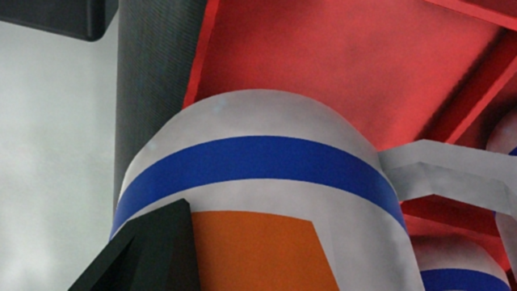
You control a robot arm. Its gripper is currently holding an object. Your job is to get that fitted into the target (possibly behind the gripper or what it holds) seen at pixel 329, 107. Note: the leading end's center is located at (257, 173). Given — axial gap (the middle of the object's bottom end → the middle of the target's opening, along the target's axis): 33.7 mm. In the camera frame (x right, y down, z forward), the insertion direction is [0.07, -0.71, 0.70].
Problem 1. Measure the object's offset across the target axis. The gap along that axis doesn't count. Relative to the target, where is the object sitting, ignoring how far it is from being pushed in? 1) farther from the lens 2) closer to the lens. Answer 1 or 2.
2

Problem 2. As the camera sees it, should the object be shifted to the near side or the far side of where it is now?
the far side

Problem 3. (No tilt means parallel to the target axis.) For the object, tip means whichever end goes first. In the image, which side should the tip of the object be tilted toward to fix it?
Right

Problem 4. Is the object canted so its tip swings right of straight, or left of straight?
Left

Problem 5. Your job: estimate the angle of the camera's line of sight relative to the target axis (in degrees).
41 deg

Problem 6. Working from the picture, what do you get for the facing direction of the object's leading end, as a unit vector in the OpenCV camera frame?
[-0.02, -0.71, 0.71]

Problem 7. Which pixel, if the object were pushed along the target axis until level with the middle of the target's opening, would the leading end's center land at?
(265, 81)
